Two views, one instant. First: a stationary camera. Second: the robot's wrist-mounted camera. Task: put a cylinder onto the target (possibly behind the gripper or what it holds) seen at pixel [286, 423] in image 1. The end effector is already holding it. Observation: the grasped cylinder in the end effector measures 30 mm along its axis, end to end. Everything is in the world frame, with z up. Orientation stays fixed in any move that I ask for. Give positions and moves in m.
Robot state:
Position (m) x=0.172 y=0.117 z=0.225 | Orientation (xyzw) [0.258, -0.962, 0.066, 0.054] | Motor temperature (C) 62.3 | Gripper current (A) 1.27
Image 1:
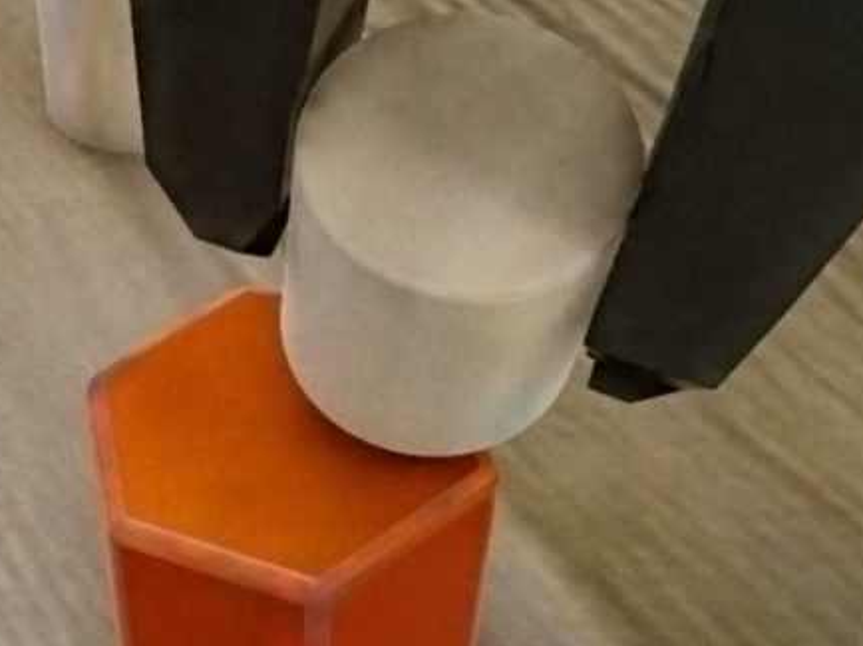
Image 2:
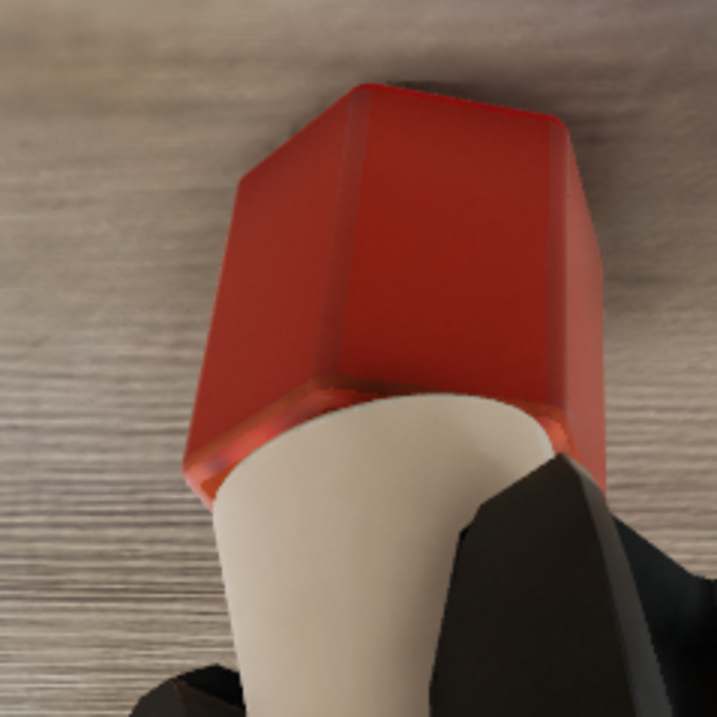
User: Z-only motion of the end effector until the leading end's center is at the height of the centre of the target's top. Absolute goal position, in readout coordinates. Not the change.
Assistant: x=0.172 y=0.117 z=0.218

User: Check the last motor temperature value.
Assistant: 62.3 C
